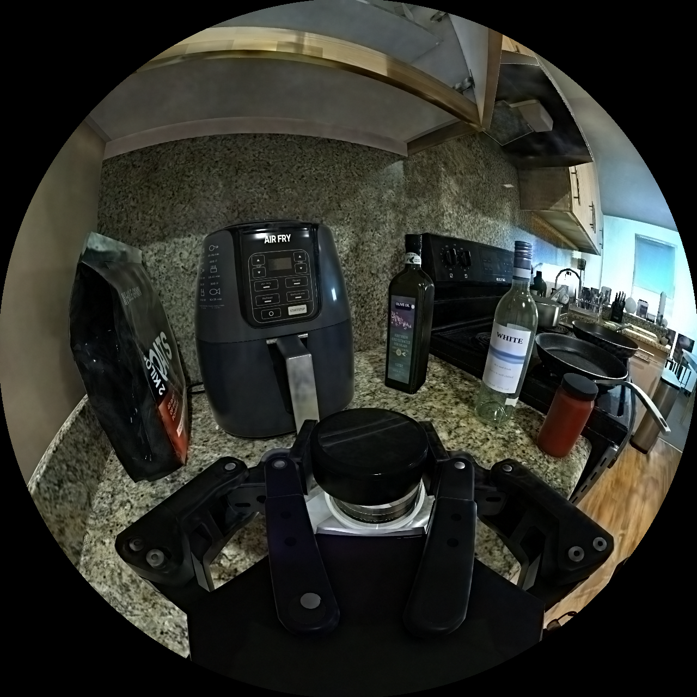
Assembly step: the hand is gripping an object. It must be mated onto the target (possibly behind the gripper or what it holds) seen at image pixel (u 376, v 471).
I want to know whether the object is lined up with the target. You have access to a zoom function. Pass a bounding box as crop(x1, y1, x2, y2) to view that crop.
crop(240, 380, 450, 590)
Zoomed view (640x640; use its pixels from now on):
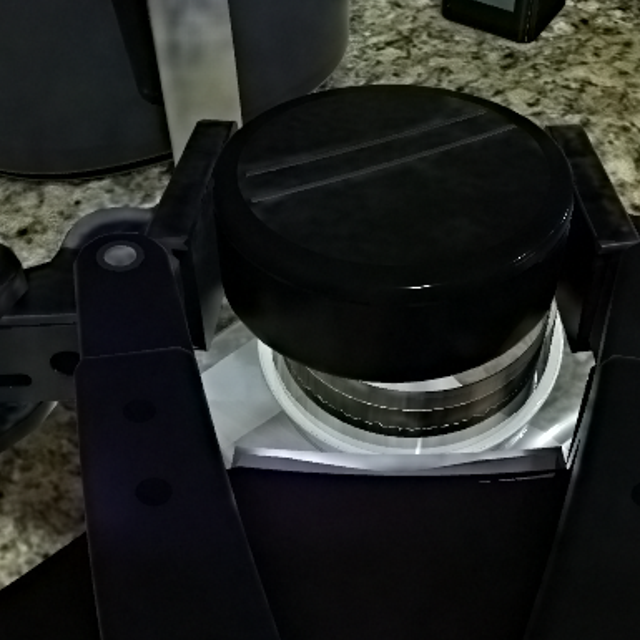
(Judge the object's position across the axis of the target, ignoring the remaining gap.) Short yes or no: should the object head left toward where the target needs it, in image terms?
No
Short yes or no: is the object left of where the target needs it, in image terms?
Yes
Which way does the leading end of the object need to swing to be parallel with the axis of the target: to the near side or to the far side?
far side
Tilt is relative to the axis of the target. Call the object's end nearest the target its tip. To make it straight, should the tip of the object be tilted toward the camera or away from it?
The tip should be tilted 8° away from the camera.
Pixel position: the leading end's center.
(389, 259)
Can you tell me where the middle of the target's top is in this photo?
(416, 278)
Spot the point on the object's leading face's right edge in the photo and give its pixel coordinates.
(556, 262)
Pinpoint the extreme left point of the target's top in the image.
(272, 266)
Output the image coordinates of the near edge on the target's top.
(408, 400)
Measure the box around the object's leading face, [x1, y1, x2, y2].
[220, 167, 557, 385]
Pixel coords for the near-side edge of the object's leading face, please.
(375, 385)
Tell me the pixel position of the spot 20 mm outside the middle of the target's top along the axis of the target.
(424, 196)
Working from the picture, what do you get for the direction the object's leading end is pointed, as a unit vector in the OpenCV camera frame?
[0.01, 0.97, 0.24]
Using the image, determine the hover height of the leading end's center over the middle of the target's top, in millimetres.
5.4 mm
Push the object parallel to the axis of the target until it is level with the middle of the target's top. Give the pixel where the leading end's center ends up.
(388, 279)
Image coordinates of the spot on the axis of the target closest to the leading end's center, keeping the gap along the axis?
(418, 258)
